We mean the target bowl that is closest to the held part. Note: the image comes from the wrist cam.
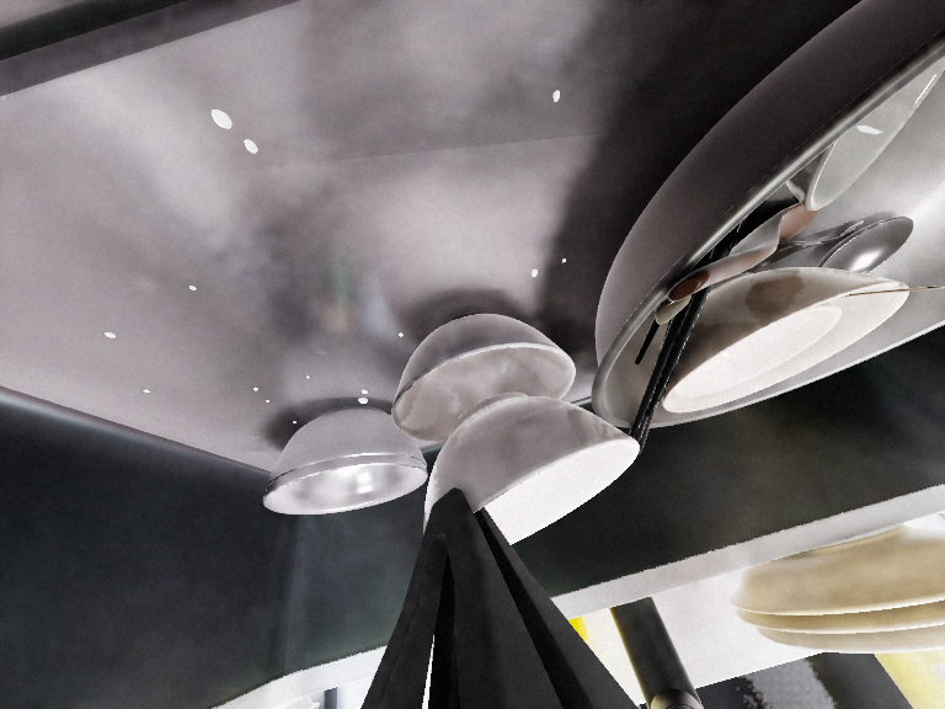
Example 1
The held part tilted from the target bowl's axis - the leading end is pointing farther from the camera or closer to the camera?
farther
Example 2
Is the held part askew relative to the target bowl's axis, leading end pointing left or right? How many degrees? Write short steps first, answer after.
Leading end at x=490, y=421
50 mm back along its center line: x=533, y=503
If it were straight, that would be at x=517, y=512
The difference has a component of 18.4 px right
At about 2.02 px/mm, that's 18.4 / 2.02 = 9.1 mm
Its rear end leans asin(9.1 / 50) = 10° that way, so its leading end points left
Answer: 10 deg left
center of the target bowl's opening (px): x=486, y=403
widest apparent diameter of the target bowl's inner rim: 181 px
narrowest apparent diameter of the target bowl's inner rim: 81 px
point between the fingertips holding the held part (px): x=453, y=498
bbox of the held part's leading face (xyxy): [447, 390, 530, 447]
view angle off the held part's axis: 64 deg
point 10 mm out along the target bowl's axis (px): x=491, y=418
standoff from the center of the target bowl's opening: 11.8 mm
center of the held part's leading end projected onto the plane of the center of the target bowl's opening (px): x=485, y=403
